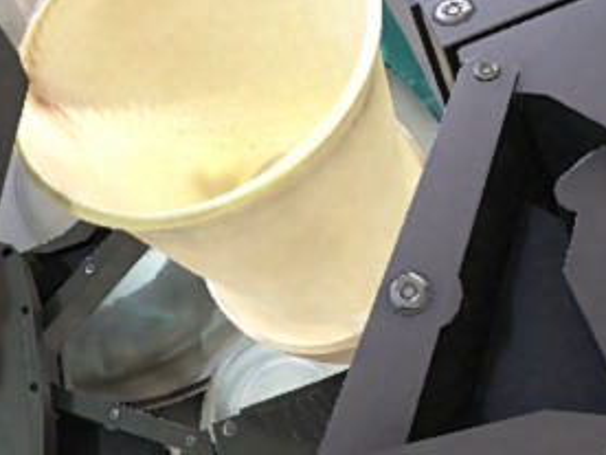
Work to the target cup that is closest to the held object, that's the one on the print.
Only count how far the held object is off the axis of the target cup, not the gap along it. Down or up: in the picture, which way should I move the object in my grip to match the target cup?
up
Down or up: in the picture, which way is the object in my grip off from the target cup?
down
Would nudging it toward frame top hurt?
No
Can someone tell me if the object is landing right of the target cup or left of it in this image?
It's landing right of it.
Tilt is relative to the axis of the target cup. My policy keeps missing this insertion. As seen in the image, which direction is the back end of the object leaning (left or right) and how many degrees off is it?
Right, 1.9 degrees
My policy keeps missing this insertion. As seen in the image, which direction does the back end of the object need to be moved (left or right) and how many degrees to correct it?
Left, 1.9 degrees
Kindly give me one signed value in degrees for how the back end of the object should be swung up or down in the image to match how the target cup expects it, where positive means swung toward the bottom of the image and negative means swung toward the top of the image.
+8.5°
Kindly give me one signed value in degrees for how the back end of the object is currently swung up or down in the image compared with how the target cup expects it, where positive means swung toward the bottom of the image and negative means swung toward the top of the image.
-8.5°
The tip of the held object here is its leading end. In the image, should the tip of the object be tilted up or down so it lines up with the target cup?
up
